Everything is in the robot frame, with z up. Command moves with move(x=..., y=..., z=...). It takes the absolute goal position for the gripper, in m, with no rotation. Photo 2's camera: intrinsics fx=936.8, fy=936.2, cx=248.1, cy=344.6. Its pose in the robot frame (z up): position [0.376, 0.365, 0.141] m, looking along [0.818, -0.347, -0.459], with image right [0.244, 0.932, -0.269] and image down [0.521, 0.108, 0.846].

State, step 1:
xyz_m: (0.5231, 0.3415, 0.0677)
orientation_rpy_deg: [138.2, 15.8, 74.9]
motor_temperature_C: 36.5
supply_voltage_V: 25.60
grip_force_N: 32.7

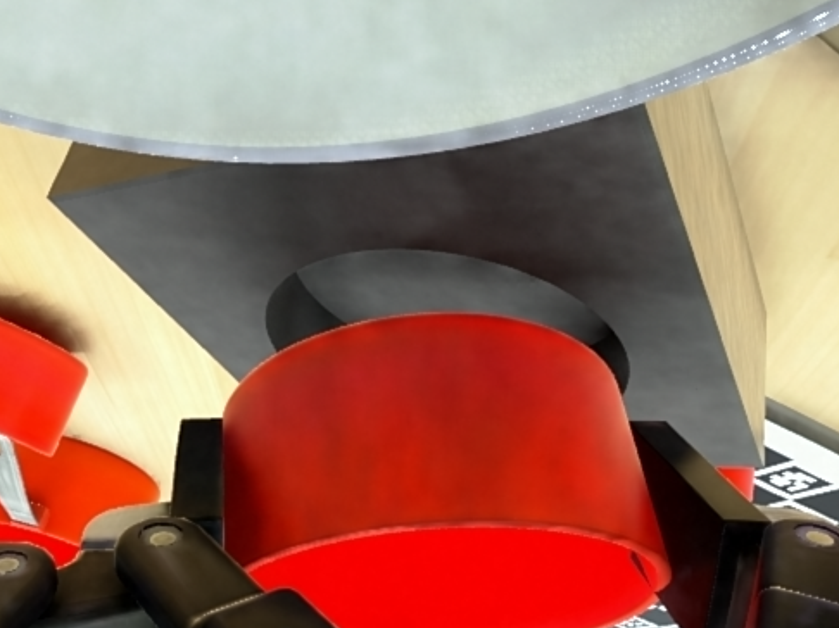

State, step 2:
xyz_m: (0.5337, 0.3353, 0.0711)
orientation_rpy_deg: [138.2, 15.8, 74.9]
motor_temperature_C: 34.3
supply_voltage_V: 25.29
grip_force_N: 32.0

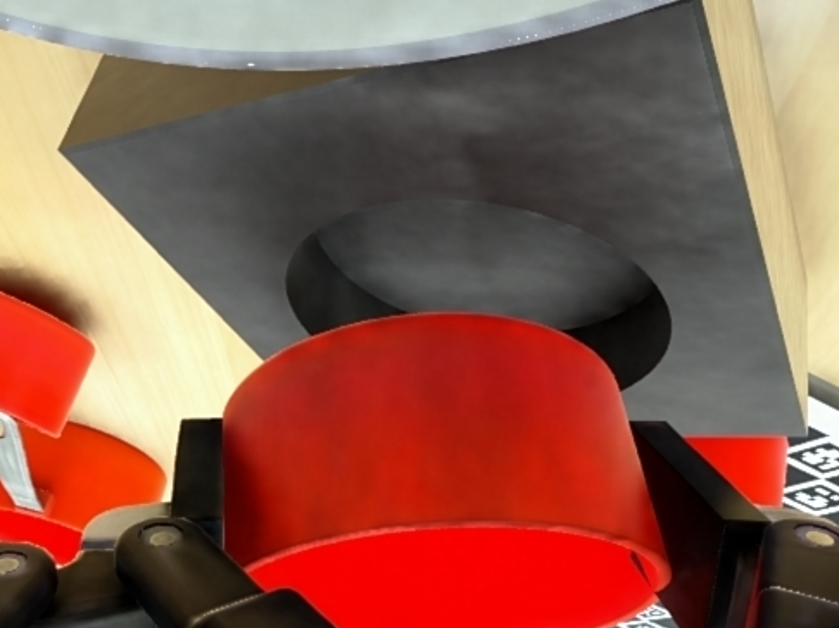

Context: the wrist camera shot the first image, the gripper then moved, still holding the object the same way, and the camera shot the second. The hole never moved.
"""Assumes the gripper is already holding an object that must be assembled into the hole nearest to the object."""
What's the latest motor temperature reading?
34.3 C
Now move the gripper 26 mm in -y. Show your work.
Now at (0.5337, 0.3353, 0.0711)
Move by (0.0000, -0.0260, 0.0000)
x: 0.5337 + 0.0000 = 0.5337
y: 0.3353 - 0.0260 = 0.3093
z: 0.0711 + 0.0000 = 0.0711
So: move(x=0.5337, y=0.3093, z=0.0711)
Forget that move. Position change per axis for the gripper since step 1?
(0.0106, -0.0062, 0.0034)
